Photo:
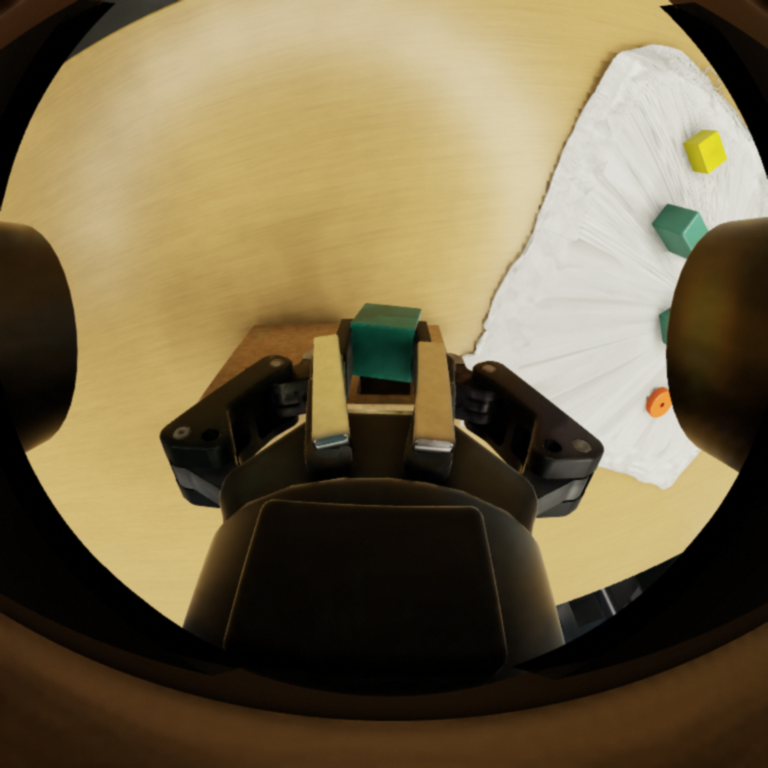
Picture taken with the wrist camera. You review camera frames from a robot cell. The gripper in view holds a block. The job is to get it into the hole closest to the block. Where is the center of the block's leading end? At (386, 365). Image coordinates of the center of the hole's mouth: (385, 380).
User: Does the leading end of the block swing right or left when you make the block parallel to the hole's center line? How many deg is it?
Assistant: Right, 1 degree

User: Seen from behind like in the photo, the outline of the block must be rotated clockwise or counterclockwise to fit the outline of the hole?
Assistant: counterclockwise

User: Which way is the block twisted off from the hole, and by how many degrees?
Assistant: Clockwise, 12°

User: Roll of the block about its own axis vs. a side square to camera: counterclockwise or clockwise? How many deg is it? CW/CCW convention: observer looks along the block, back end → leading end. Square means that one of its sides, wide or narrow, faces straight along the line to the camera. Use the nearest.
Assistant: Clockwise, 11 degrees

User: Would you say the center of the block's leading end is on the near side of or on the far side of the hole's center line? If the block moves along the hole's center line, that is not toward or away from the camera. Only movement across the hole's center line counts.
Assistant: Near side

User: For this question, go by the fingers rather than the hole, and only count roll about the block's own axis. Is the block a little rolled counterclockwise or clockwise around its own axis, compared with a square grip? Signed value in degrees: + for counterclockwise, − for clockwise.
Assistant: -11
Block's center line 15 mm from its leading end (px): (386, 338)
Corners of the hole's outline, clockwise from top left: (359, 368), (411, 368), (414, 395), (356, 394)
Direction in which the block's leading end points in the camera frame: [-0.02, 0.84, 0.53]
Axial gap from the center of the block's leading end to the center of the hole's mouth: 16.4 mm
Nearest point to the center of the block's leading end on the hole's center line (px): (385, 354)
